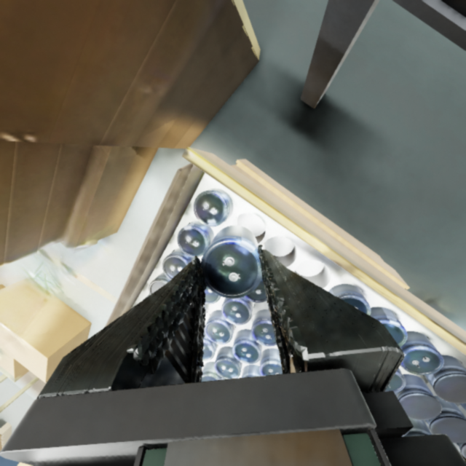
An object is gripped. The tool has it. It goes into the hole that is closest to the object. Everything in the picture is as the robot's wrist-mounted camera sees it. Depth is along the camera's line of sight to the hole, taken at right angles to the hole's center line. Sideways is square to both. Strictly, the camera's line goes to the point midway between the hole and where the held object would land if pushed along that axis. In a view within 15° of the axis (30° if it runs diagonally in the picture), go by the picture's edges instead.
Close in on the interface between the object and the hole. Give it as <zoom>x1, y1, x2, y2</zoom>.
<zoom>140, 180, 290, 330</zoom>
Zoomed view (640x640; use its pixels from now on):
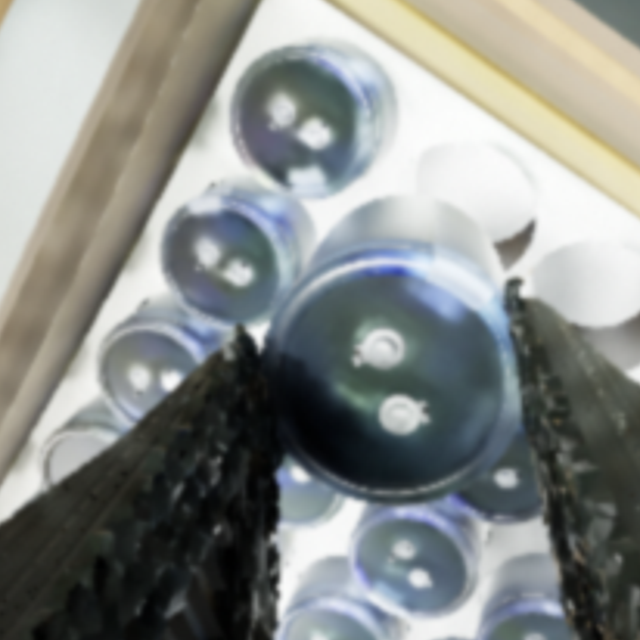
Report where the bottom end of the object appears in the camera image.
(406, 288)
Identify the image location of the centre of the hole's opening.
(461, 214)
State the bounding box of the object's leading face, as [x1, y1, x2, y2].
[310, 193, 504, 380]
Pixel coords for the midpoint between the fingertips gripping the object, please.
(389, 345)
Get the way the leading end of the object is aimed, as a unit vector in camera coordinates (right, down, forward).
[0.05, -0.19, 0.98]
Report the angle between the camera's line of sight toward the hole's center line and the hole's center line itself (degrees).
19 degrees
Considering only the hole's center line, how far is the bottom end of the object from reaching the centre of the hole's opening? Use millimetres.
Hard to tell at this size: about 53 to 77 mm. A closer look would help.
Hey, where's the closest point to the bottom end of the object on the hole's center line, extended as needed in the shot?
(414, 304)
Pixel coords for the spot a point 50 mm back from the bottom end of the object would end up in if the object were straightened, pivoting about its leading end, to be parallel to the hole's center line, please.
(331, 418)
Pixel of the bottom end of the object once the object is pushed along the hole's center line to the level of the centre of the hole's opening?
(456, 202)
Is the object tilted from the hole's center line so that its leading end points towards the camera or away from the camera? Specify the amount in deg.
Away, 11 degrees
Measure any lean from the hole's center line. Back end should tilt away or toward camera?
away
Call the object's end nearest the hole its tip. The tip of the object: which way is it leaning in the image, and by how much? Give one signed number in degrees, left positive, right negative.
6°
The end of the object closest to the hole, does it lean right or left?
It leans left.
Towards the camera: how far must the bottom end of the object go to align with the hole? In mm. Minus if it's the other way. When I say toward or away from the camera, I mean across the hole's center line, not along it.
-2.2
